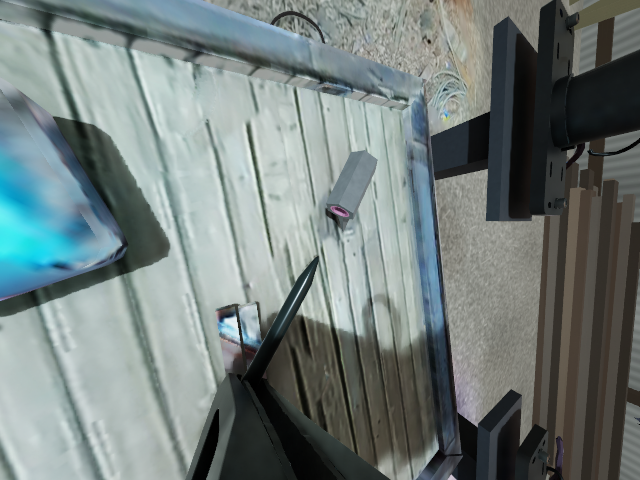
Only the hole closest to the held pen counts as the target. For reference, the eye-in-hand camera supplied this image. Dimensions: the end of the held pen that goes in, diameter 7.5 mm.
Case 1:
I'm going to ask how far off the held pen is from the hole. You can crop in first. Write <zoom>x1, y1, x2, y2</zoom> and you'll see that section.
<zoom>250, 150, 420, 320</zoom>
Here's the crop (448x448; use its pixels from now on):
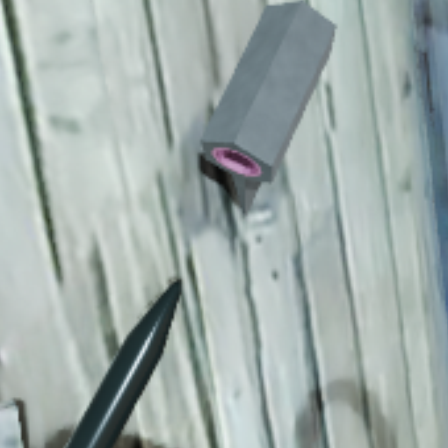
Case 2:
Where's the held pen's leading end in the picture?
(180, 277)
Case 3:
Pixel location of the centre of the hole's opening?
(236, 162)
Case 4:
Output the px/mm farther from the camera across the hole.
1.8
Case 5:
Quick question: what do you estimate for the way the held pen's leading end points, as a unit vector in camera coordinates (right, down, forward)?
[0.48, -0.87, 0.11]
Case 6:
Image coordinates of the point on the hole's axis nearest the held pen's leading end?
(180, 280)
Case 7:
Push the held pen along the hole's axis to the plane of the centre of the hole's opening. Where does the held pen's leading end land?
(238, 157)
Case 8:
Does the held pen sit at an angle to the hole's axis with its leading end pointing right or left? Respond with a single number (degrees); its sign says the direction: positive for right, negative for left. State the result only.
3
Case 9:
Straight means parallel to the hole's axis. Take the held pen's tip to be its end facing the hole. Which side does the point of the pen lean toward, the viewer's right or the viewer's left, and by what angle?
The viewer's right, 3°
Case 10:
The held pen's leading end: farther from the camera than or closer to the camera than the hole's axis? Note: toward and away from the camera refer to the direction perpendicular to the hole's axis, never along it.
closer
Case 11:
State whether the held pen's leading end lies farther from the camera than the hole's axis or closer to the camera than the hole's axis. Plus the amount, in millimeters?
closer, 3 mm
